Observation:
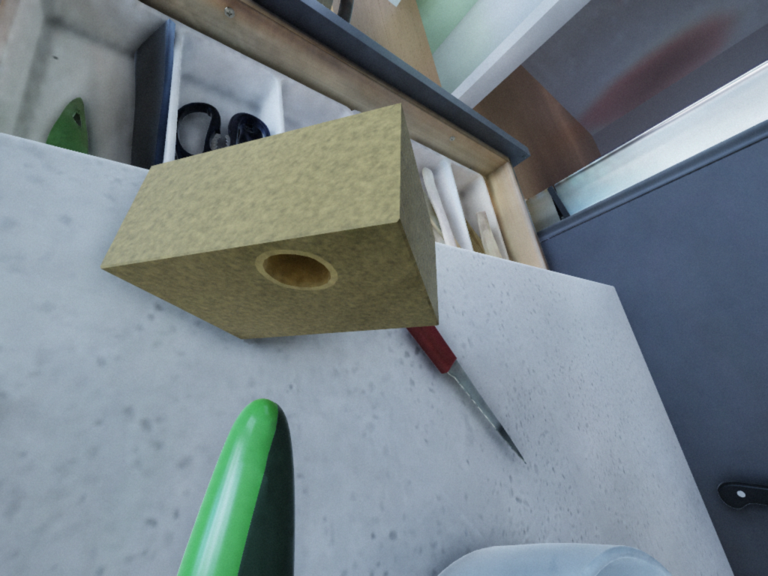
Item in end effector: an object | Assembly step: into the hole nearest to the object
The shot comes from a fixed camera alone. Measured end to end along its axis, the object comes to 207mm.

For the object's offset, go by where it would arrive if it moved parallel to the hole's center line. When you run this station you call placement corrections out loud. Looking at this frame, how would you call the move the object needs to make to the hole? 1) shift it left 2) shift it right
2
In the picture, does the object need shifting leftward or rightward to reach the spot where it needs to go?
It needs shifting rightward.
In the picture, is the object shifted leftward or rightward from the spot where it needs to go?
It's shifted leftward.
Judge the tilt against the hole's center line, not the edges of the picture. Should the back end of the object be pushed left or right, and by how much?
Left, 2°
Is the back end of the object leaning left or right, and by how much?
Right, 2°
